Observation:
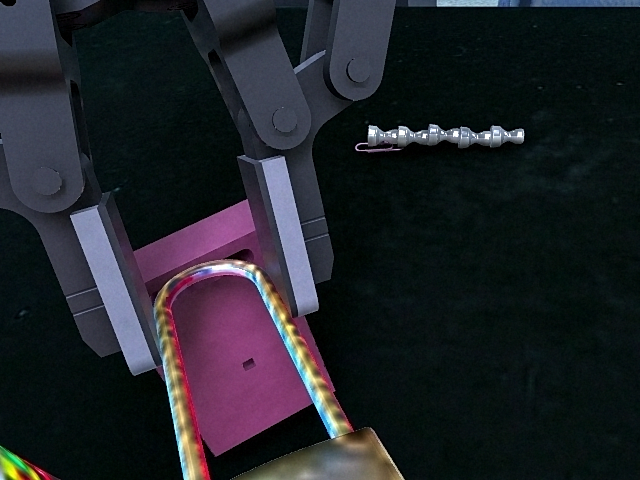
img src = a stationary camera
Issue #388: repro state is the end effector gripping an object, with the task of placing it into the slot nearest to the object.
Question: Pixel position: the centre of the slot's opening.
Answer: (203,277)

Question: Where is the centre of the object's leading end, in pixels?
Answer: (201,267)

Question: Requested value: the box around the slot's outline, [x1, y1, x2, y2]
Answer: [146, 246, 256, 310]

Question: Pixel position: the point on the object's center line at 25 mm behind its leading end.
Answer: (224,320)

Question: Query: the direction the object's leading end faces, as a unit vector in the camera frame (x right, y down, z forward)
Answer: [-0.39, -0.46, 0.80]

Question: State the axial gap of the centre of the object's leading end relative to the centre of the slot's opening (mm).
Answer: 3.5 mm

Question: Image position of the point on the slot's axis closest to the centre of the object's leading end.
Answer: (205,283)

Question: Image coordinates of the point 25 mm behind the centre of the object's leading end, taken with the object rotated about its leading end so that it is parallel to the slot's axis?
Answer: (222,317)

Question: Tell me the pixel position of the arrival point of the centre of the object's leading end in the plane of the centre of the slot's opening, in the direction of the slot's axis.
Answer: (199,261)

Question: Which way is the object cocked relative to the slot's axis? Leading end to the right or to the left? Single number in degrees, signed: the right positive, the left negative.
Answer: 0

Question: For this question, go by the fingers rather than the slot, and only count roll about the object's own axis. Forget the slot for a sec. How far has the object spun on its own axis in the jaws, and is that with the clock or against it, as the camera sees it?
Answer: 2 degrees with the clock

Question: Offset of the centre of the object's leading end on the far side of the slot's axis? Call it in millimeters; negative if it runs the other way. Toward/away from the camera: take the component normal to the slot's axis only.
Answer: -5.4

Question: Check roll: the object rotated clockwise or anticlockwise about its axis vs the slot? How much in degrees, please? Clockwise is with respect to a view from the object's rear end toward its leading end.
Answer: Clockwise, 10°

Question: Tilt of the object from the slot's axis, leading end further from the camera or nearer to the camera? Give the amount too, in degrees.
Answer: Nearer, 2°
